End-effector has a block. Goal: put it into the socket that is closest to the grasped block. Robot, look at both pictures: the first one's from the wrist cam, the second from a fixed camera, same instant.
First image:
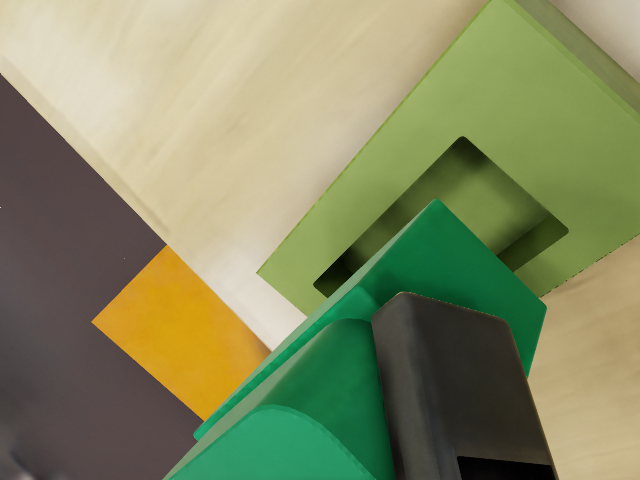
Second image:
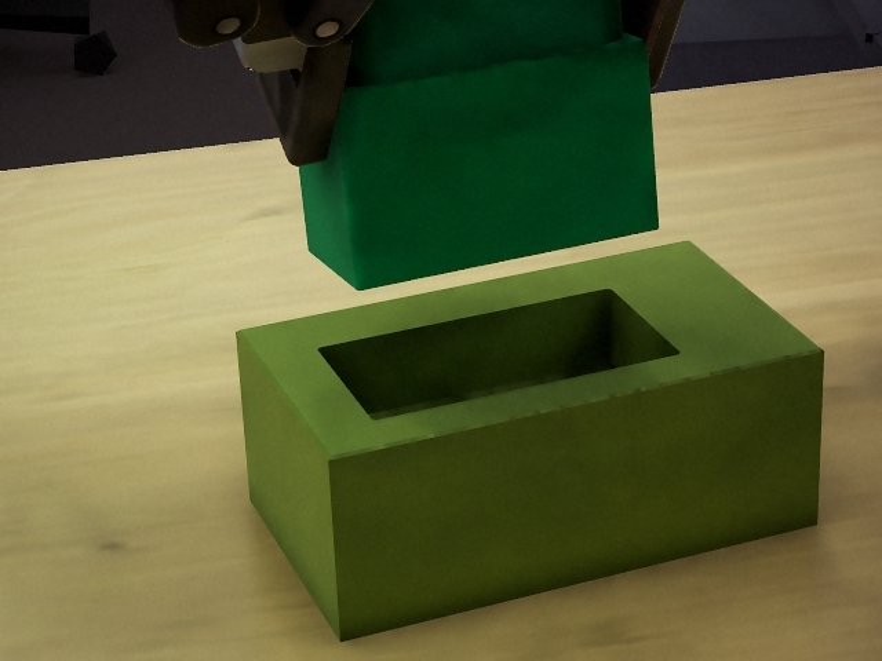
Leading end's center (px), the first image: [394, 327]
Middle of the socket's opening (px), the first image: [423, 261]
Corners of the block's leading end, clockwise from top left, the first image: [283, 340], [436, 196], [549, 308], [362, 423]
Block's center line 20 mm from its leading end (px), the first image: [358, 378]
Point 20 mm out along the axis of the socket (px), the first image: [405, 305]
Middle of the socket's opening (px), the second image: [497, 351]
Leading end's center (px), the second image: [482, 240]
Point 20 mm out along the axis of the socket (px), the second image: [494, 261]
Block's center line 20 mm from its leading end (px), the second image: [473, 141]
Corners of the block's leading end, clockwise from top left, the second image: [306, 250], [595, 193], [661, 229], [357, 291]
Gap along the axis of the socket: 25.4 mm
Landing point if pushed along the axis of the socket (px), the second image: [486, 355]
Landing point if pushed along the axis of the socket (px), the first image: [418, 269]
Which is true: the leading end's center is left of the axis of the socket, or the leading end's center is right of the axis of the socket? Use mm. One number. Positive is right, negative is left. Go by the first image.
-0.3
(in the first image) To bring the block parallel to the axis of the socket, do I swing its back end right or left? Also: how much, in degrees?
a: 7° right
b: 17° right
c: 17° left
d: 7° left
a
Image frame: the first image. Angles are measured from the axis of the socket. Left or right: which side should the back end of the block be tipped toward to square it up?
Right
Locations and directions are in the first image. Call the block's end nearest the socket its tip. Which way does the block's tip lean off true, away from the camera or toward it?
Away
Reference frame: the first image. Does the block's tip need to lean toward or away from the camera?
It needs to lean toward the camera.
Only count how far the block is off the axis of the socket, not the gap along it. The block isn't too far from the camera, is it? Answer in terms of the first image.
Yes, it is.
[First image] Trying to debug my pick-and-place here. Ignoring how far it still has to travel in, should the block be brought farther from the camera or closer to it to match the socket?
Closer
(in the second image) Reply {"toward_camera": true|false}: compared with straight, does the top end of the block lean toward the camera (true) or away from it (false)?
{"toward_camera": false}
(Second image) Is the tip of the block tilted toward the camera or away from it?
toward
